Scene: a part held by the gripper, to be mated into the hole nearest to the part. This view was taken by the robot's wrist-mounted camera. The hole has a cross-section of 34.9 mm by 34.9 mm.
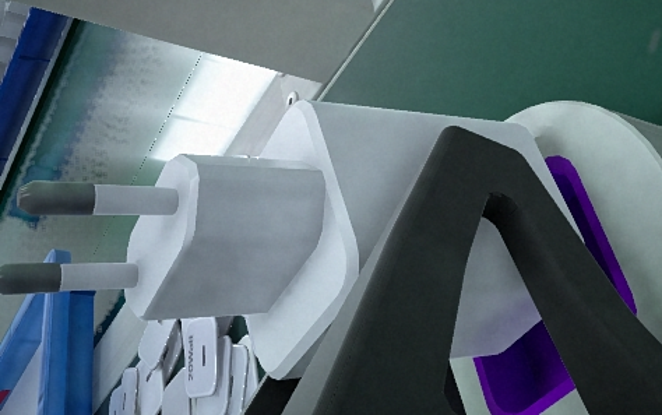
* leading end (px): [505, 238]
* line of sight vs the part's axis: 49 deg
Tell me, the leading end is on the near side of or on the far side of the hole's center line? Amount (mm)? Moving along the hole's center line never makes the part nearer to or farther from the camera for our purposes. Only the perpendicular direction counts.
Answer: 2.8 mm to the far side
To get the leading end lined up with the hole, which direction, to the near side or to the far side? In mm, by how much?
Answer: 2.8 mm to the near side
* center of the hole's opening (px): [530, 290]
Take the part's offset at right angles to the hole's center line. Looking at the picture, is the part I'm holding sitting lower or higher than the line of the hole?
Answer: higher
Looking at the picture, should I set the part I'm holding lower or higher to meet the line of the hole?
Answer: lower
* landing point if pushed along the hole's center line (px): [525, 242]
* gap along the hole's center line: 4.9 mm
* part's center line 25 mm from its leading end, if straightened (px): [390, 219]
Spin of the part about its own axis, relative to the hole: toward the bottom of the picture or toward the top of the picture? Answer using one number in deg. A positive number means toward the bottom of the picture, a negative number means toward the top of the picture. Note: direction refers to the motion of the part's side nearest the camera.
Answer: 1
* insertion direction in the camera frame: [0.79, 0.20, 0.58]
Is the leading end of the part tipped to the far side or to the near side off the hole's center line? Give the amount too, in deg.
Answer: 1 deg to the far side
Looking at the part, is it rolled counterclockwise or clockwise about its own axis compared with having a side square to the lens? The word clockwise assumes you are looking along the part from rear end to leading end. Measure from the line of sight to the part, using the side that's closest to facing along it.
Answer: counterclockwise
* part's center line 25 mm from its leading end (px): [389, 239]
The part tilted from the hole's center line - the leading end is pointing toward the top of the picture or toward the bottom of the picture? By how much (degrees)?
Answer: 7 deg up
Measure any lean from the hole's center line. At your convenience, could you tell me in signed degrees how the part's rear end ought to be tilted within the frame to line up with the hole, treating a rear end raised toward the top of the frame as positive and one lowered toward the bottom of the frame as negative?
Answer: +7°
